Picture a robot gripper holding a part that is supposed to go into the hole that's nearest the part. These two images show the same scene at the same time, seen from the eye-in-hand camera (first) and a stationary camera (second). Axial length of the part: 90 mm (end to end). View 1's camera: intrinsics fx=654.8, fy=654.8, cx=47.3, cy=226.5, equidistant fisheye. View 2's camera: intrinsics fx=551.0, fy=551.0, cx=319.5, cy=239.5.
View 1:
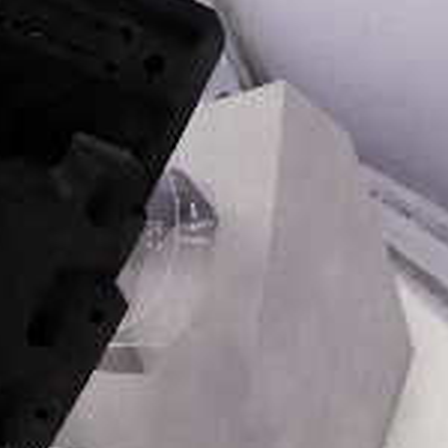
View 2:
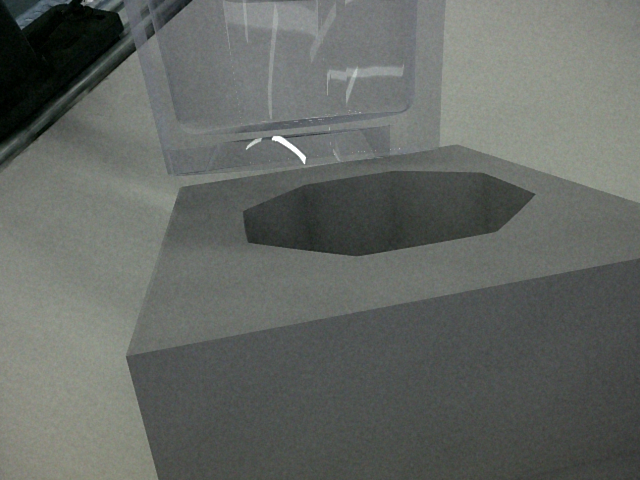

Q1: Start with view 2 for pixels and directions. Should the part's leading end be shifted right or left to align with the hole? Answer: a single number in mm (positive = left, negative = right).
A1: -18
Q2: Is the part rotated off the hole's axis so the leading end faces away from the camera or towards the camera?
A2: Towards
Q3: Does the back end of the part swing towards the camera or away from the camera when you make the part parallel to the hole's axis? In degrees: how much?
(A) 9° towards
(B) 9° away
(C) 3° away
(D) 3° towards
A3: A
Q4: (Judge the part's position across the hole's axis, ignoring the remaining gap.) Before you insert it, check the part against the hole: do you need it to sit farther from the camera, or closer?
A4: Farther
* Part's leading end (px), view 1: (142, 244)
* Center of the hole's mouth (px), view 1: (132, 269)
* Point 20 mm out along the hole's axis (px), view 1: (87, 250)
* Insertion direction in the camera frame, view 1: [0.80, 0.33, 0.51]
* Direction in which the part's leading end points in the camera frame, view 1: [0.84, 0.19, 0.50]
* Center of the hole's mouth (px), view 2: (379, 203)
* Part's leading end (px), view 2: (301, 161)
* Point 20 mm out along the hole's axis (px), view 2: (372, 126)
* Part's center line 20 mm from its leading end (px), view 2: (293, 77)
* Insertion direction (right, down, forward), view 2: [0.12, 0.94, 0.32]
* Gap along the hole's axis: 14 mm
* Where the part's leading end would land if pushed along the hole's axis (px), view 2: (309, 217)
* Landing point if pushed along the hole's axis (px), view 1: (173, 258)
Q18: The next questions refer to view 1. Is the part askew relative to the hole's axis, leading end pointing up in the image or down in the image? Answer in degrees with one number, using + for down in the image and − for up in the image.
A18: -9
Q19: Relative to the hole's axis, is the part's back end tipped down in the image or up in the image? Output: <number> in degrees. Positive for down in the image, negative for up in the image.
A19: +9
